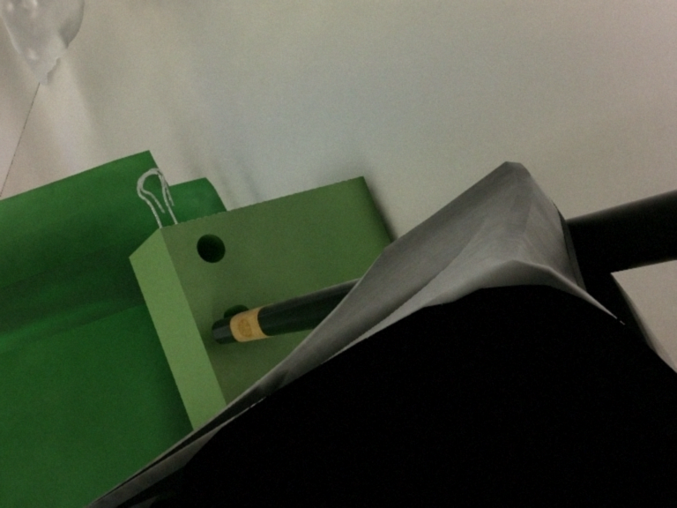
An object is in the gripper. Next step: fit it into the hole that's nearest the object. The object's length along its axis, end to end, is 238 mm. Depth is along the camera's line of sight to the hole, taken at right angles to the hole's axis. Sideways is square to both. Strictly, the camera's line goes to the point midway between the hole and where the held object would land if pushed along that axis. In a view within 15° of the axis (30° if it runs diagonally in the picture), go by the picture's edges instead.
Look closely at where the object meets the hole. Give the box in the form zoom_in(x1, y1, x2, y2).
zoom_in(180, 270, 310, 400)
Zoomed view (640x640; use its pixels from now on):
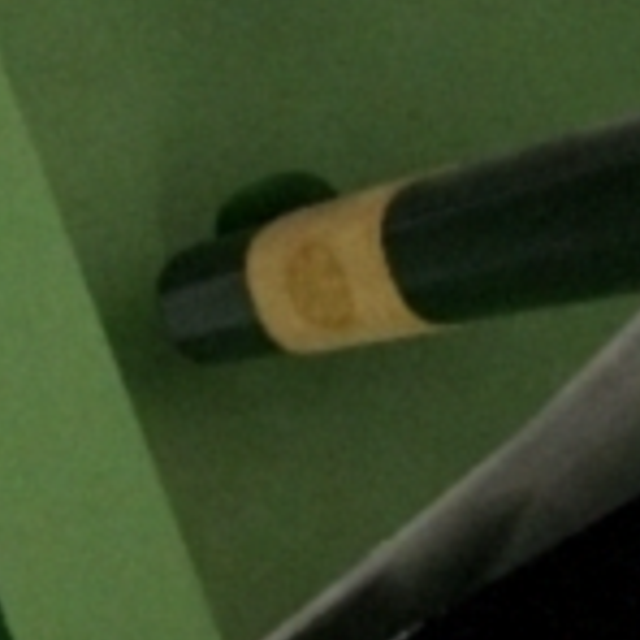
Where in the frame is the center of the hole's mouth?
(289, 246)
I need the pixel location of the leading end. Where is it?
(215, 302)
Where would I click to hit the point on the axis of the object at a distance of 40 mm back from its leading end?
(478, 239)
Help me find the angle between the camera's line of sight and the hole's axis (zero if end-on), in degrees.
26°
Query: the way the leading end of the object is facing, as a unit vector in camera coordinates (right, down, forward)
[-0.44, 0.17, 0.88]
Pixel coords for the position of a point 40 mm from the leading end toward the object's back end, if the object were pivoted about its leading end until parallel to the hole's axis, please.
(556, 139)
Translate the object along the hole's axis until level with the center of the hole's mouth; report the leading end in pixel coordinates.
(203, 308)
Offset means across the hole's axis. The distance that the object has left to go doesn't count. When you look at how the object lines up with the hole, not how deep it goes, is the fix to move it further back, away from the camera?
Yes
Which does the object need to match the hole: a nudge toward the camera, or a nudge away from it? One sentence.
It needs a nudge away from the camera.
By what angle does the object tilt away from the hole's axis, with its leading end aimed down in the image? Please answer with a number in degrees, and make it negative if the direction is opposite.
-4
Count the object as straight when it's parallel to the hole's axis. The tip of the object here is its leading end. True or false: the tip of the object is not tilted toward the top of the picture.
False
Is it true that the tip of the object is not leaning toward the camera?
Yes
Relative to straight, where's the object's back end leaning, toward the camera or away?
It's leaning toward the camera.
